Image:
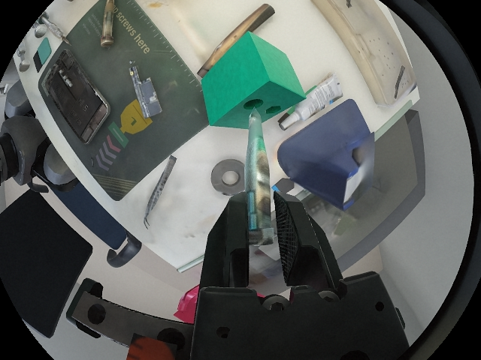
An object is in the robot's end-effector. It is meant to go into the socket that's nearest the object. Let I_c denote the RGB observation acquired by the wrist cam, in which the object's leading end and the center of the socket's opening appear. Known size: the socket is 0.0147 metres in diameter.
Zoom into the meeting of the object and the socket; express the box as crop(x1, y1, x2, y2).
crop(190, 60, 300, 170)
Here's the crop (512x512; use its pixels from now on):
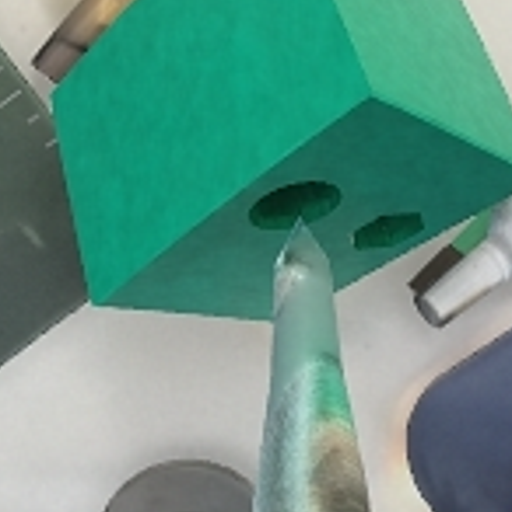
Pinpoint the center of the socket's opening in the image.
[295, 206]
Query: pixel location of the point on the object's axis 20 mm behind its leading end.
[305, 331]
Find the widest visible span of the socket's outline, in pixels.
96
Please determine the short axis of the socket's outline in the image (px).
43
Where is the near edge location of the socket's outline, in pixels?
[288, 185]
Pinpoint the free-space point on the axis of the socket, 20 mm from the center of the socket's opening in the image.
[330, 322]
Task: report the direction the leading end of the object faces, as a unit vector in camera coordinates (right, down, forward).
[-0.01, -0.98, 0.22]
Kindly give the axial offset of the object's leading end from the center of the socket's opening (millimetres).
2.9
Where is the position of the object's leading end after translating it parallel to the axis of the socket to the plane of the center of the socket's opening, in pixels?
[294, 201]
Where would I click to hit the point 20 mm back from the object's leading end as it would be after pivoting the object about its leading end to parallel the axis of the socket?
[335, 336]
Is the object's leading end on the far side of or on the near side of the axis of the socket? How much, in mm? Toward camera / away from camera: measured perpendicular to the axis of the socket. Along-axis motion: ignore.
1.9 mm to the near side
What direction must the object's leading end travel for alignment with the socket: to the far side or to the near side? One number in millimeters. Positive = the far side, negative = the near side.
+1.9
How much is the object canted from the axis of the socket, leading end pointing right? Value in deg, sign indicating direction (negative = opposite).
+11
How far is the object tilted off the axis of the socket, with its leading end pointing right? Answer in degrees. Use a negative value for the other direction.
+11
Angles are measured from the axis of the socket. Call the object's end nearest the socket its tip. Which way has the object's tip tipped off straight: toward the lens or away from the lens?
Away from the lens, by 10°.
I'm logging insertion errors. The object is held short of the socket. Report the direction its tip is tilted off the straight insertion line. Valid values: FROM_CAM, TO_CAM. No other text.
FROM_CAM
